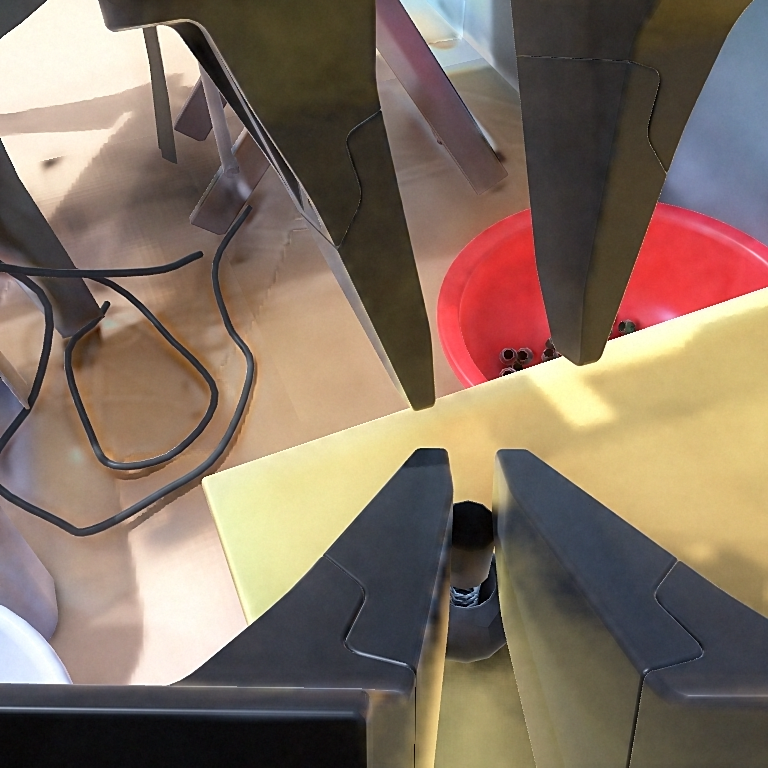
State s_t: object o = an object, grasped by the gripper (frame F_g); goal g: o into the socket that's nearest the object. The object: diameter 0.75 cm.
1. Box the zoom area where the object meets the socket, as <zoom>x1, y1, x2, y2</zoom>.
<zoom>390, 470, 550, 630</zoom>
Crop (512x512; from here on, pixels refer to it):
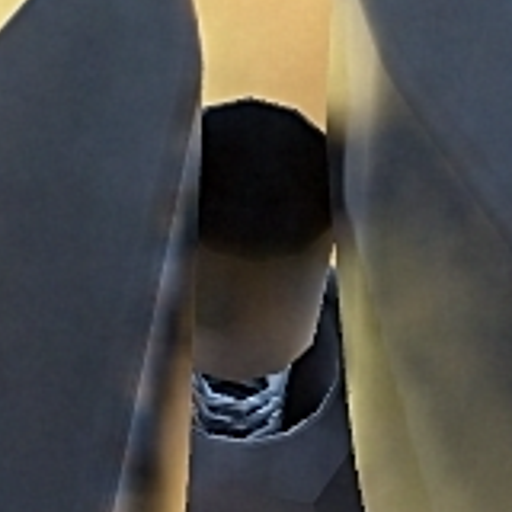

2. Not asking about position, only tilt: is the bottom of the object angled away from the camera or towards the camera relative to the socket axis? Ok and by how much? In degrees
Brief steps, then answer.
If it were straight, the object would be seen about 30° from end-on
It's seen about 26° from end-on
Its tail end leans 30 - 26 = 4° towards the camera, so its bottom points away from the camera
=> 4 deg away

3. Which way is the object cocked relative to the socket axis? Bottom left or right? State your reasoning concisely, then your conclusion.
Bottom at (234, 306)
10 mm back along its center line: (249, 203)
If it were straight, that would be at (243, 187)
The difference has a component of 6.8 px right
At about 23.78 px/mm, that's 6.8 / 23.78 = 0.3 mm
Its tail end leans asin(0.3 / 10) = 2° that way, so its bottom points left
=> left

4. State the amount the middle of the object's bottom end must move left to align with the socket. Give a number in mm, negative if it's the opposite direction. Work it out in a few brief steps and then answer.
Bottom at (234, 306), socket at (240, 346)
Gap along the axis ≈ 4.2 mm
Pushed straight in, it lands at (230, 352)
Its miss has a component of 9.4 px left
Scale that way ≈ 21.66 px/mm
Offset = 9.4 / 21.66 = 0.4 mm
=> -0.4

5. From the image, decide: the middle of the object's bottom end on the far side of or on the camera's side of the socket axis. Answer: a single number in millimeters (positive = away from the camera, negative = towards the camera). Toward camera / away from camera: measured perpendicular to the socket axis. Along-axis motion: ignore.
-0.4

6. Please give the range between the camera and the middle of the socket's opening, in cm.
12.7 cm

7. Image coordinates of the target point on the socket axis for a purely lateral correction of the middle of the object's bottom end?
(244, 300)
